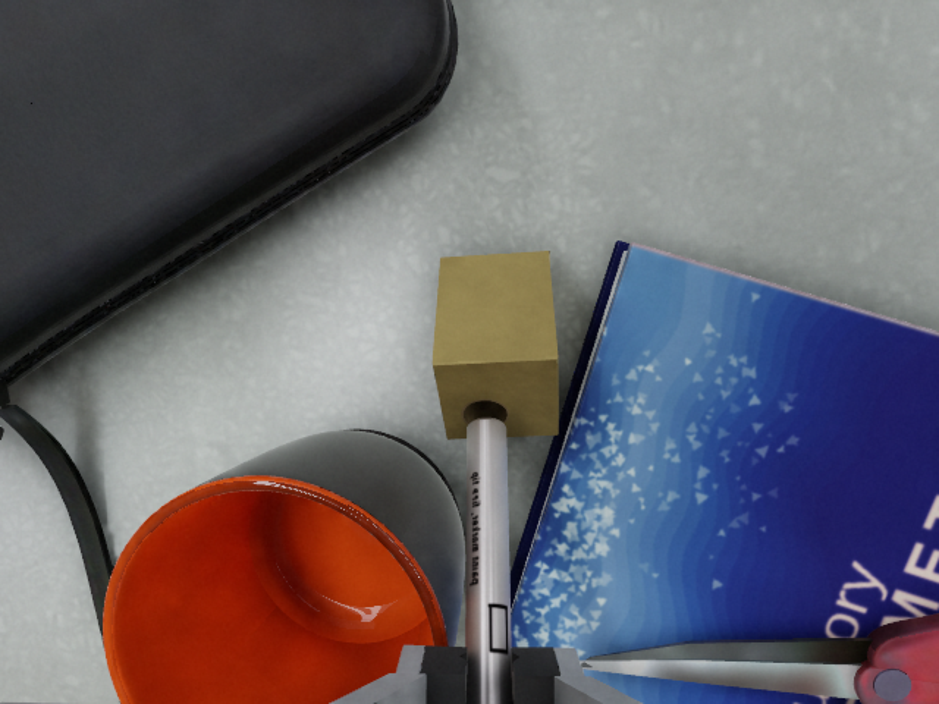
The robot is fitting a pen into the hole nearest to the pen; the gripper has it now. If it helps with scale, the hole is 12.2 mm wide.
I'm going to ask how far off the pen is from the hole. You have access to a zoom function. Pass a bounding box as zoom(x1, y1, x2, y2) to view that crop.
zoom(410, 350, 580, 520)
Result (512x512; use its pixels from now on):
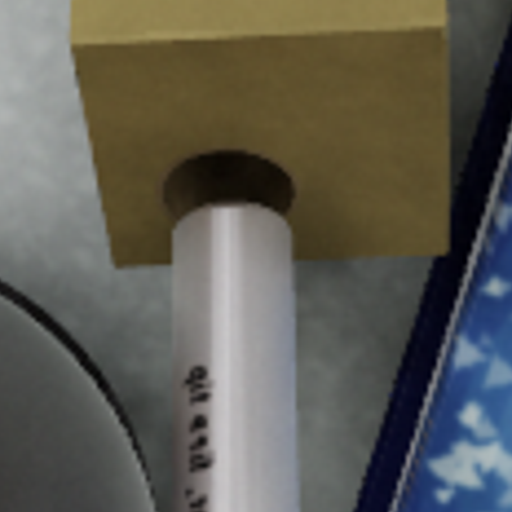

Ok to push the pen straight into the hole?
Not yet. Tilt the pen's tail end 10° closer to the camera, pivoting on its leading end. Then push it straight in.

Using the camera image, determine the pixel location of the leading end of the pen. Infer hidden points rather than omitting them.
[232, 224]

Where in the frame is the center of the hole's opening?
[228, 193]

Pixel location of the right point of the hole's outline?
[294, 193]

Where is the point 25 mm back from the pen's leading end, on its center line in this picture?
[234, 488]

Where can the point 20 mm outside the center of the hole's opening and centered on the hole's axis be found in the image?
[226, 376]

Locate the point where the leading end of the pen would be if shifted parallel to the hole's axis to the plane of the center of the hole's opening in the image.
[232, 195]

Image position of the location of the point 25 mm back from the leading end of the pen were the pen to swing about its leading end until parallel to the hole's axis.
[231, 464]
